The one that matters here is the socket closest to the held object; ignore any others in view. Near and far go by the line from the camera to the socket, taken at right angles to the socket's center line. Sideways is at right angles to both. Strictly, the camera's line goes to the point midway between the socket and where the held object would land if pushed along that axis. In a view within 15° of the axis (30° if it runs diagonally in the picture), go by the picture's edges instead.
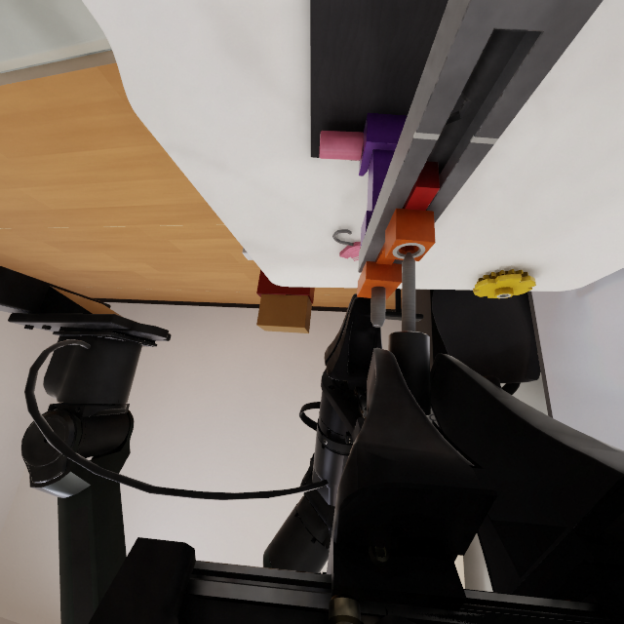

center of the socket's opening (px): [408, 251]
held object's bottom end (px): [408, 252]
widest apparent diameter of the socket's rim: 22 px
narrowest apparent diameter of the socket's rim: 11 px
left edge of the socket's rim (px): [397, 252]
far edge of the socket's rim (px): [408, 256]
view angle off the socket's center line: 60°
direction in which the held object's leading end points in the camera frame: [0.09, -0.97, 0.22]
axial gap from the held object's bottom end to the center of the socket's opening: 0.7 mm
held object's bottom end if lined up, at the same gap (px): [408, 252]
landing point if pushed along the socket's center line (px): [408, 251]

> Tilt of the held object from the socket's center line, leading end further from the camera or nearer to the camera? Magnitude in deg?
nearer, 4°

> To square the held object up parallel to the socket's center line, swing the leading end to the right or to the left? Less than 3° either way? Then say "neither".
neither

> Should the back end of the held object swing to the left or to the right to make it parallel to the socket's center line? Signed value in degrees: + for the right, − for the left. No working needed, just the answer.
1
